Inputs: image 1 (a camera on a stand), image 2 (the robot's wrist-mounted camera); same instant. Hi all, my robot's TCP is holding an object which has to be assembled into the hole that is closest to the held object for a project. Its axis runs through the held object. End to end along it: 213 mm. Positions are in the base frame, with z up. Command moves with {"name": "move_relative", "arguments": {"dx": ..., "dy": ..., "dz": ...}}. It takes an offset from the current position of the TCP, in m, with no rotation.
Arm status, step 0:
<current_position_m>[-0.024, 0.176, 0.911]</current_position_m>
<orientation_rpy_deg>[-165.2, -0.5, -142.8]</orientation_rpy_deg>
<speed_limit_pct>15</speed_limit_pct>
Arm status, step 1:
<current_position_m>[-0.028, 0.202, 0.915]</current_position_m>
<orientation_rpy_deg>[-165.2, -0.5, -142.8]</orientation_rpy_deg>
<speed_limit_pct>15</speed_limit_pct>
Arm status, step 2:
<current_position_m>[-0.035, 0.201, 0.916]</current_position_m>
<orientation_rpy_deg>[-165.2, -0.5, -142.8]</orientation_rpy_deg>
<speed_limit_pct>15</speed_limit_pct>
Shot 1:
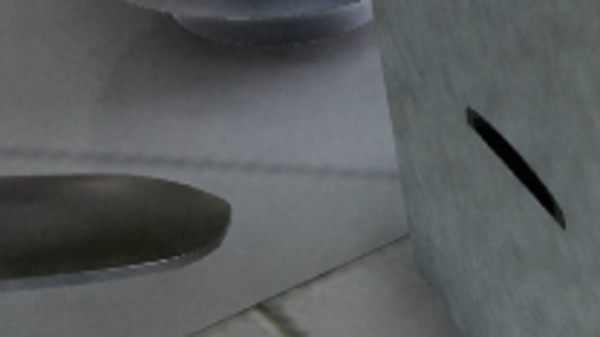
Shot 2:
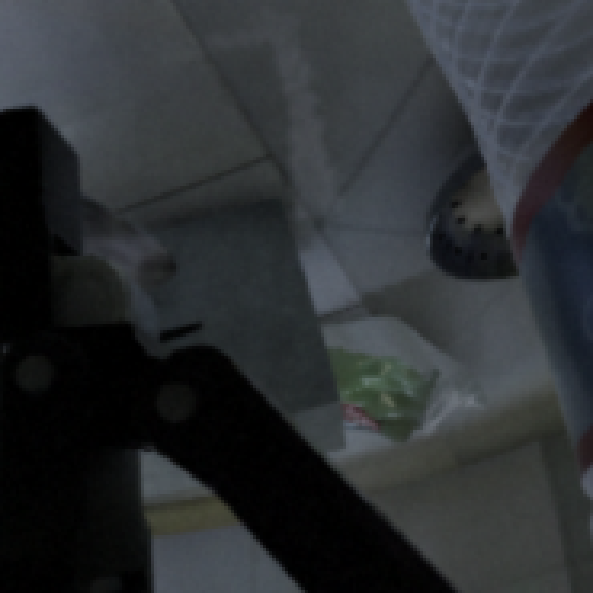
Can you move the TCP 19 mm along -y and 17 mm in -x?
{"name": "move_relative", "arguments": {"dx": -0.017, "dy": -0.019, "dz": 0.000}}
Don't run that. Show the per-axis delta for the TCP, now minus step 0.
[-0.011, 0.025, 0.005]
